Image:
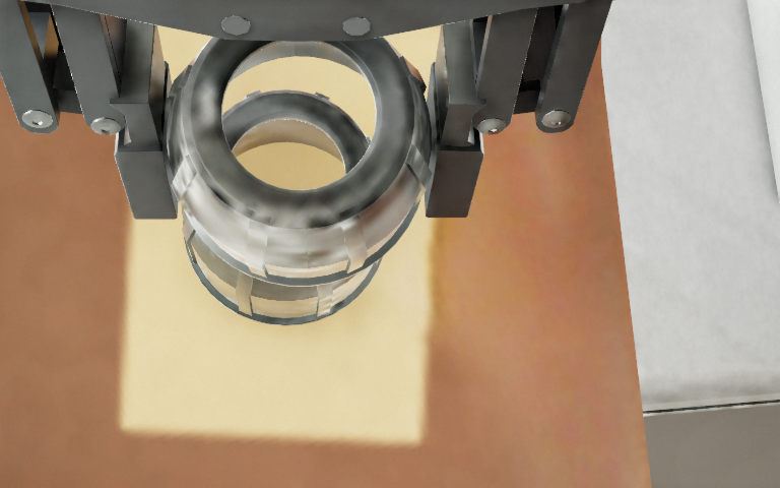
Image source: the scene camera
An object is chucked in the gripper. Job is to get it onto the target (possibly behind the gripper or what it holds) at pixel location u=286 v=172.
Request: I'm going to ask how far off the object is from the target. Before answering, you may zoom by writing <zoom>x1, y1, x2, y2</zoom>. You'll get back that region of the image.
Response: <zoom>150, 20, 550, 420</zoom>
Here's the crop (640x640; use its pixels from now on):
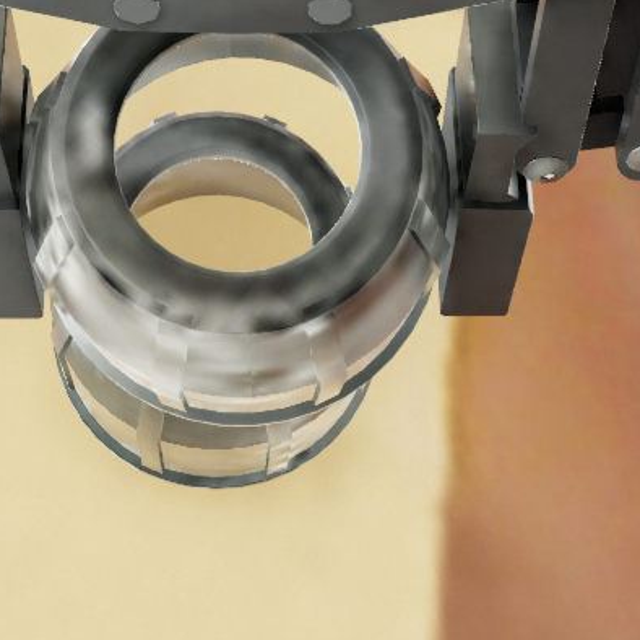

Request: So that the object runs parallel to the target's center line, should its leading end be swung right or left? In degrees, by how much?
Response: 1 degree left

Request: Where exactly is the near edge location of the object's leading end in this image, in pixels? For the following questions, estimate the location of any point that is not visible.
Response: (238, 427)

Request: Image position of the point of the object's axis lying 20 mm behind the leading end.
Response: (240, 196)

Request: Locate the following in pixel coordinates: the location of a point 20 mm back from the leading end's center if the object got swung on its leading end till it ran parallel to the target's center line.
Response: (243, 174)

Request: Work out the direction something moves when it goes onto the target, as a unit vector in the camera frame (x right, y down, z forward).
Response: [-0.09, 0.21, 0.97]

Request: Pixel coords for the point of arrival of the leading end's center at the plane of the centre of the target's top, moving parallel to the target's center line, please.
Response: (240, 242)

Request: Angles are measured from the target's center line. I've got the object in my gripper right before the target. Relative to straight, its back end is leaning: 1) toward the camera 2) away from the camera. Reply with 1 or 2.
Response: 1

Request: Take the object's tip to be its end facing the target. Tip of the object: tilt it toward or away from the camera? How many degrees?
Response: Toward, 7°

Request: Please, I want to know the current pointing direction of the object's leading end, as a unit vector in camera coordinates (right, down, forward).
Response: [-0.07, 0.09, 0.99]

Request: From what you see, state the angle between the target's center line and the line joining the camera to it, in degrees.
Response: 15

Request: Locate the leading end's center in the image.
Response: (241, 226)

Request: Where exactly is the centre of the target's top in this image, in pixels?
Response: (217, 243)

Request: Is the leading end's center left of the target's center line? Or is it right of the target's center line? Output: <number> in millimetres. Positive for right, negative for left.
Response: 2.8
